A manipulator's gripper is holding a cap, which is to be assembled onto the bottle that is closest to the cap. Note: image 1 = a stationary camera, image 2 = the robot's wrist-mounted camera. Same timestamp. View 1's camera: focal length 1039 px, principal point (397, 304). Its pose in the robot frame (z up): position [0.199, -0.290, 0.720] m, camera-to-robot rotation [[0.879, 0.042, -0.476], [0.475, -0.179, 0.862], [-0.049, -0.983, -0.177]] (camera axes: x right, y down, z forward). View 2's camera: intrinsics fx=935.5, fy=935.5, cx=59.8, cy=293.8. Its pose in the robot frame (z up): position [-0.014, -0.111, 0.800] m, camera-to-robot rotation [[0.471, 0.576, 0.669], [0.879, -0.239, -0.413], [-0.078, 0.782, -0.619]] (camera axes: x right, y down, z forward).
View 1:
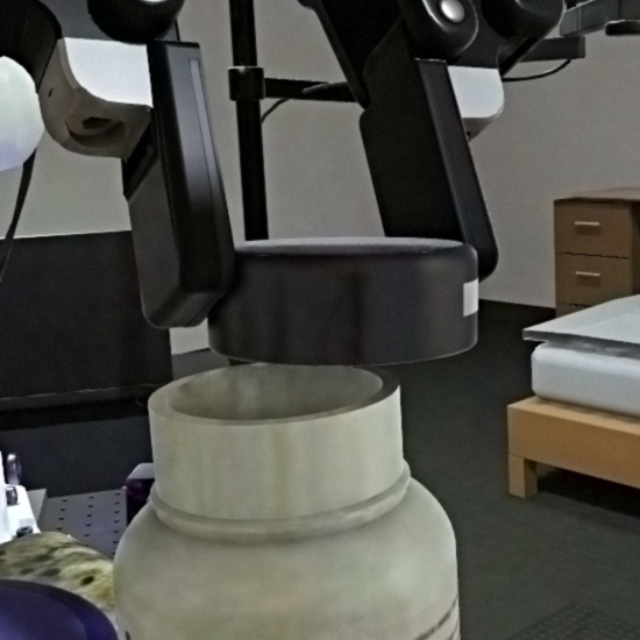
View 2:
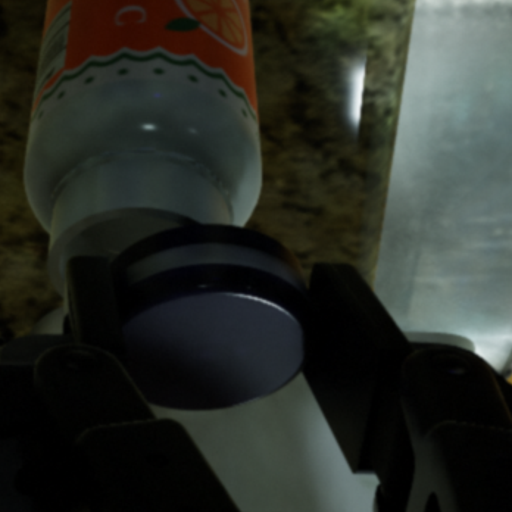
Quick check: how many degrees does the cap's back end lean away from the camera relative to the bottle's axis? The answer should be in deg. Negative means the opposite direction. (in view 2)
-1

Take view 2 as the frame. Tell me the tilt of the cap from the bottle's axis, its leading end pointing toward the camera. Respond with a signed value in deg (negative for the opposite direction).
-1
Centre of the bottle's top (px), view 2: (138, 270)
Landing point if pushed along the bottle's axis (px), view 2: (198, 274)

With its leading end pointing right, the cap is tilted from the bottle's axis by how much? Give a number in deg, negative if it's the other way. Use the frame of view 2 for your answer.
-4

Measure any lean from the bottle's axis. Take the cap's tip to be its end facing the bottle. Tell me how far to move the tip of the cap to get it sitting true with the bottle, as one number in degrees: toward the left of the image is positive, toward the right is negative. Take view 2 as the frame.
-4°
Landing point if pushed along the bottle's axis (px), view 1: (345, 374)
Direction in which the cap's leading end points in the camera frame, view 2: [0.01, -0.77, 0.64]
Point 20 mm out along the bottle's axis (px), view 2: (135, 354)
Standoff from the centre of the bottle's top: 4.9 mm
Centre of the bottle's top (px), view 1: (275, 388)
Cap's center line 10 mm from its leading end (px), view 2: (203, 335)

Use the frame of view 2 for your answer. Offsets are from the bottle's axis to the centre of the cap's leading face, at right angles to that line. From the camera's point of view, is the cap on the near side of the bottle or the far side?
The far side.

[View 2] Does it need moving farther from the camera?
No.
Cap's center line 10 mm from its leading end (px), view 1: (342, 276)
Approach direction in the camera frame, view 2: [0.08, -0.78, 0.62]
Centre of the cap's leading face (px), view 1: (343, 343)
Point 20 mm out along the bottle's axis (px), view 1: (265, 251)
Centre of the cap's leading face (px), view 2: (199, 294)

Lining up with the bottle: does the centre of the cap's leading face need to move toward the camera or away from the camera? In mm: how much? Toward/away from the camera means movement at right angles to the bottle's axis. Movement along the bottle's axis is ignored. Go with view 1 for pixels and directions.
5.5 mm toward

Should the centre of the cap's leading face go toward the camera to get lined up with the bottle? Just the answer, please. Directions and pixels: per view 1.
Yes

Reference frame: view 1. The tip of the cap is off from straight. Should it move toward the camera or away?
away

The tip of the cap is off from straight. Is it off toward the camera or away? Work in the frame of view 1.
toward
